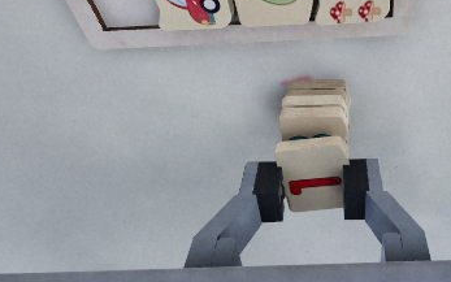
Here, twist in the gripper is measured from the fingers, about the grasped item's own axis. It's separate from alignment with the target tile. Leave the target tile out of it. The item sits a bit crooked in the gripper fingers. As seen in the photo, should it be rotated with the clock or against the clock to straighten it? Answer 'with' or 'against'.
with
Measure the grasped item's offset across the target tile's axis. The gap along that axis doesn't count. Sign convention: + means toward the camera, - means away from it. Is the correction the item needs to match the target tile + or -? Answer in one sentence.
The correction is +.
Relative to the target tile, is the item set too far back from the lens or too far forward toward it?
Too far back from the lens, 4 mm.
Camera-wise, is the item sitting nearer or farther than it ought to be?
farther
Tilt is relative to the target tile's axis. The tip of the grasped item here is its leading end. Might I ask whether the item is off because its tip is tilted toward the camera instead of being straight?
No
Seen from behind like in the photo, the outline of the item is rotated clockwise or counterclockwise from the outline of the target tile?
counterclockwise
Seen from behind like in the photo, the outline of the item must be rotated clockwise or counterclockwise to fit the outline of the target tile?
clockwise
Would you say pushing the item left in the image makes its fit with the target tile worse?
No
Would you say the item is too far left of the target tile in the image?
No
